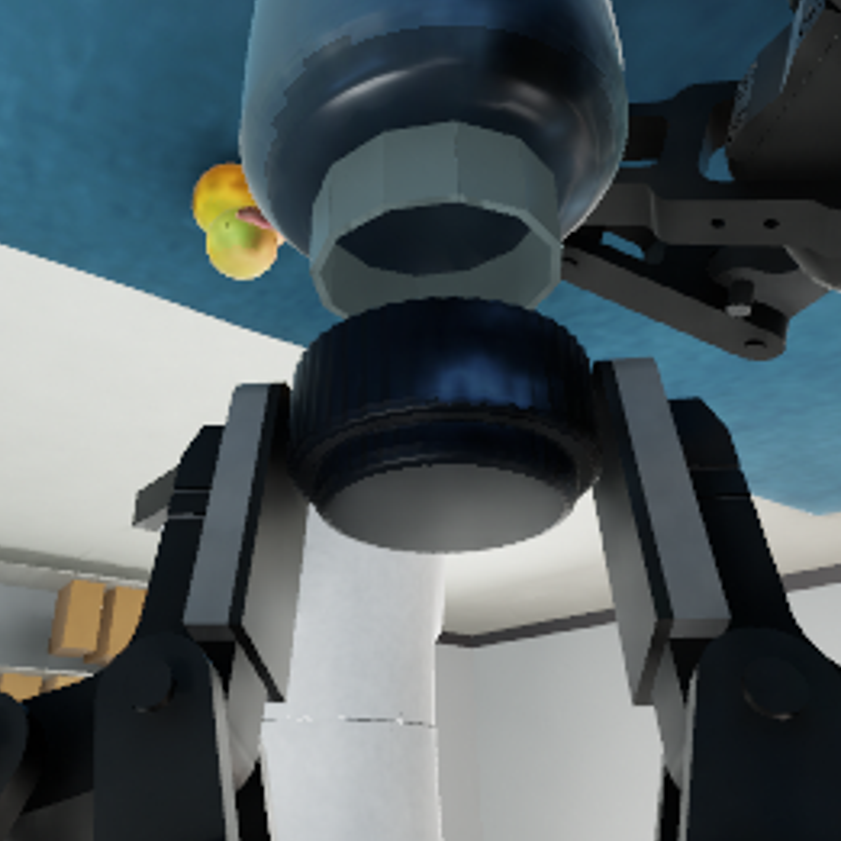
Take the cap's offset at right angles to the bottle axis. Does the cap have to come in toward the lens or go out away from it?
in
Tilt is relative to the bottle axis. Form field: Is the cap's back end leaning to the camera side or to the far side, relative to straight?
The back end leans 4° to the camera side.
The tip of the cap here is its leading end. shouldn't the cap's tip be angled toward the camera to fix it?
yes
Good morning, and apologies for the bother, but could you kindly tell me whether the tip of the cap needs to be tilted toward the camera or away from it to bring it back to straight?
Toward
